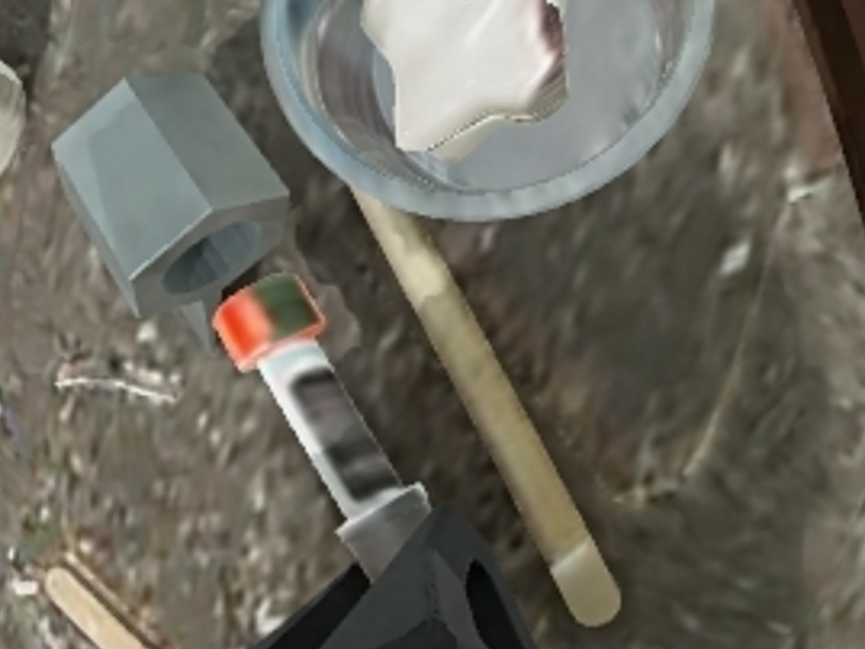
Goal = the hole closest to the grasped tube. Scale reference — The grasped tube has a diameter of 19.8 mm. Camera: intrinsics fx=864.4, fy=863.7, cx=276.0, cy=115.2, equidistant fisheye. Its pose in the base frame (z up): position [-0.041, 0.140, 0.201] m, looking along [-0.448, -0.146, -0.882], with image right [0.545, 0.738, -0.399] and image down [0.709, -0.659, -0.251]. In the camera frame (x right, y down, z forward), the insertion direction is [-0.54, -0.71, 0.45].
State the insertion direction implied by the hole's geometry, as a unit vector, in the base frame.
[-1.00, 0.00, 0.00]

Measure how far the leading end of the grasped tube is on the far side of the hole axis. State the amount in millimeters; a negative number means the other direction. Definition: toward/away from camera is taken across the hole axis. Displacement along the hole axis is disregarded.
12.0

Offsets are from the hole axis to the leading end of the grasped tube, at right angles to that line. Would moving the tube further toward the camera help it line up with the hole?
Yes

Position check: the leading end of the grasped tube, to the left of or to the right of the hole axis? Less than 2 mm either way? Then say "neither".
Right

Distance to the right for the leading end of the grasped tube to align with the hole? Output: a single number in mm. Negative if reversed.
-2.7

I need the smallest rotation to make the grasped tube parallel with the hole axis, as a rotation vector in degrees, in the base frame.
[0, -3, 6]

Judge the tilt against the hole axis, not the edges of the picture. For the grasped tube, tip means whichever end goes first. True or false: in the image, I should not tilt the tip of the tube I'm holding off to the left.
False

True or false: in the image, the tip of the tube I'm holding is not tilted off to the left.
True

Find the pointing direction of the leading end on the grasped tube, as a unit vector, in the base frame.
[-0.99, 0.10, 0.05]

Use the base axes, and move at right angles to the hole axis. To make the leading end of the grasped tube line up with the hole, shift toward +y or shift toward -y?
+y

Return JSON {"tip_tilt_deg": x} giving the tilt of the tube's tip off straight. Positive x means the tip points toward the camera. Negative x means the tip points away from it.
{"tip_tilt_deg": 4.6}
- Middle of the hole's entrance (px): [212, 258]
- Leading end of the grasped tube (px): [252, 294]
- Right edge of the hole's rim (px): [261, 226]
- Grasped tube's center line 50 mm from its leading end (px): [377, 506]
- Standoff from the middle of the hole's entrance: 6.9 mm
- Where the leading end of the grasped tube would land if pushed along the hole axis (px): [235, 268]
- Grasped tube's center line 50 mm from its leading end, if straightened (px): [394, 495]
